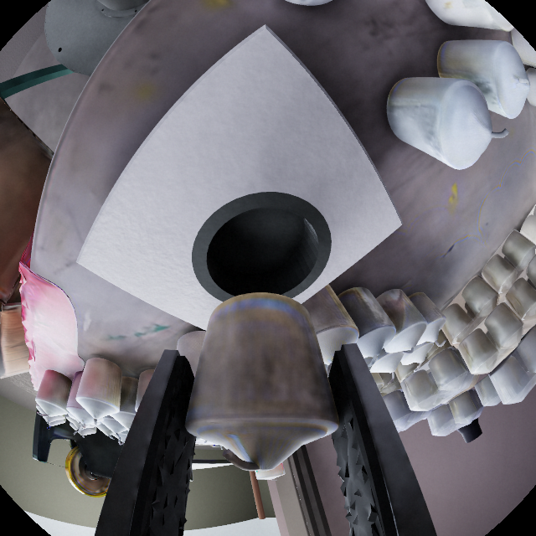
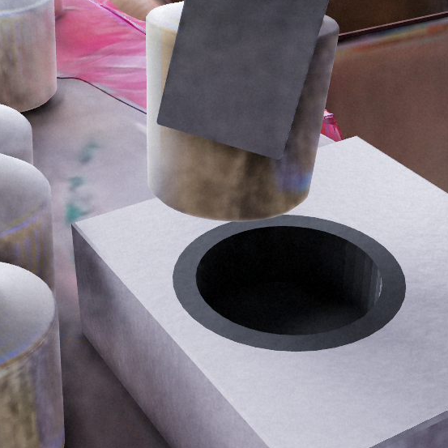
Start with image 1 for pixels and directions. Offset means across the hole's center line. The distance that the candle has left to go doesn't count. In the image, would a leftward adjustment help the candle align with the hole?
No

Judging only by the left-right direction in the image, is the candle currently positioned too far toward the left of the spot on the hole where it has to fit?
Yes

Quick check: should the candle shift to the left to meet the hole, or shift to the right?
It should shift to the right.

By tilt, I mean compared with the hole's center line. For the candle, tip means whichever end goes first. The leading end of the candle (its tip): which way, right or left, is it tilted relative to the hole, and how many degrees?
Right, 9°

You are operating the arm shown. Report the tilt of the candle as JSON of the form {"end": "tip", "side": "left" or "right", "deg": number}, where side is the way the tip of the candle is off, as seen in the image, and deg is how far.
{"end": "tip", "side": "right", "deg": 9}

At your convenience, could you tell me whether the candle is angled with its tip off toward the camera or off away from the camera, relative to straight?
Away

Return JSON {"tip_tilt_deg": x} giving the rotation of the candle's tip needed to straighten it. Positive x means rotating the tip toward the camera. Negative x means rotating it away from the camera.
{"tip_tilt_deg": 3}

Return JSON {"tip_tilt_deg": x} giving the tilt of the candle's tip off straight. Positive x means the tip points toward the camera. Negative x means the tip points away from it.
{"tip_tilt_deg": -3}

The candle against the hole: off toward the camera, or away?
away

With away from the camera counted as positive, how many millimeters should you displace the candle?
-13.2 mm

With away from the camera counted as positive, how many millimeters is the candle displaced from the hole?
13.2 mm
